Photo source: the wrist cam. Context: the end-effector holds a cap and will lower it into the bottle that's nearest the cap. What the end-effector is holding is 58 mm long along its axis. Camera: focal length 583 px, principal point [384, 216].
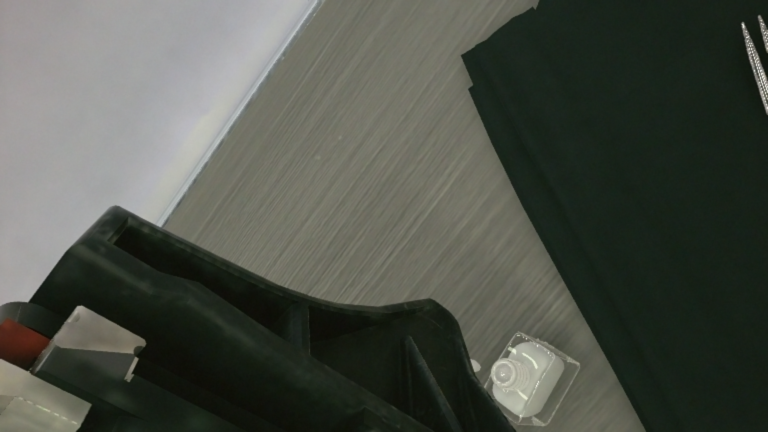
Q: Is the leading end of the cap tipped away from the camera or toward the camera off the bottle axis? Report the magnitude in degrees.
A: Hard to tell from this view: somewhere between 16.0° toward and 25.0° away. A closer look or another angle would help.
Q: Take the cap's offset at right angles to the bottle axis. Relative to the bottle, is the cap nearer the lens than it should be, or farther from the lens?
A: Nearer
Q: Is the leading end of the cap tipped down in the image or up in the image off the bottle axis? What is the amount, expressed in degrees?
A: Hard to tell from this view: somewhere between 13.0° up and 24.0° down. A closer look or another angle would help.
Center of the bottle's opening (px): [502, 373]
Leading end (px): [478, 367]
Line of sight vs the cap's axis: 36.1°
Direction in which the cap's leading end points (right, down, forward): [0.69, 0.33, 0.65]
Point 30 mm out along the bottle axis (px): [464, 363]
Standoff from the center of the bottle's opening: 0.024 m
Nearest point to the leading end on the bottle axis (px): [473, 365]
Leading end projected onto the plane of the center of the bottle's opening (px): [507, 374]
